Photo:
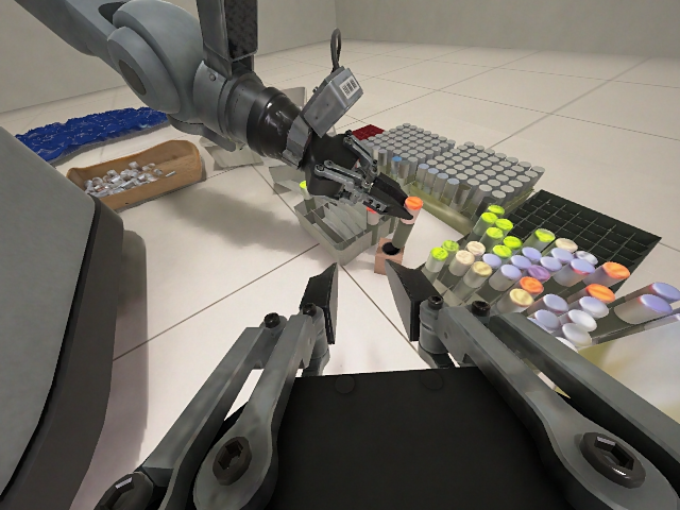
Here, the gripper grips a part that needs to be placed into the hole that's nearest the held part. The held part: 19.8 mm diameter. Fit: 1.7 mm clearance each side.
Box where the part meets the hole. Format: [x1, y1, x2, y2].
[340, 190, 450, 300]
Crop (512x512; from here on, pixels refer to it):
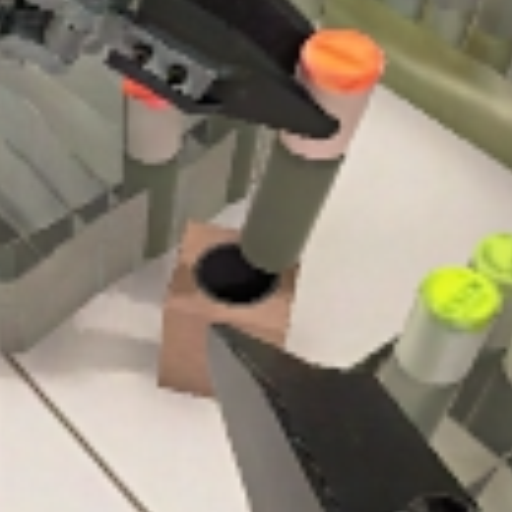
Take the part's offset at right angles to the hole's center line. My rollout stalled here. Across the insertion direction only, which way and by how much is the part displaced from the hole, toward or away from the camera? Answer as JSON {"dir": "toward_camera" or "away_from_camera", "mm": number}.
{"dir": "away_from_camera", "mm": 9.8}
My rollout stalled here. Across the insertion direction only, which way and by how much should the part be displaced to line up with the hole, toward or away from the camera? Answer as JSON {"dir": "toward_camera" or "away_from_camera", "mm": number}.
{"dir": "toward_camera", "mm": 9.8}
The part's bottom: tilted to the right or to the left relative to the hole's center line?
left
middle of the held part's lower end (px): (269, 249)
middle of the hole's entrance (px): (236, 273)
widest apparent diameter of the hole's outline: 77 px
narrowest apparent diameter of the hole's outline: 58 px
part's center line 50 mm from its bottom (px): (313, 134)
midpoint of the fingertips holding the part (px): (345, 111)
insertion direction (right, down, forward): [0.09, 0.61, 0.79]
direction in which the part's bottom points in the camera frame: [0.00, 0.56, 0.83]
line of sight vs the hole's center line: 39.9°
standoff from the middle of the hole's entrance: 2.6 mm
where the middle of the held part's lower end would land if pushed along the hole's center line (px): (268, 254)
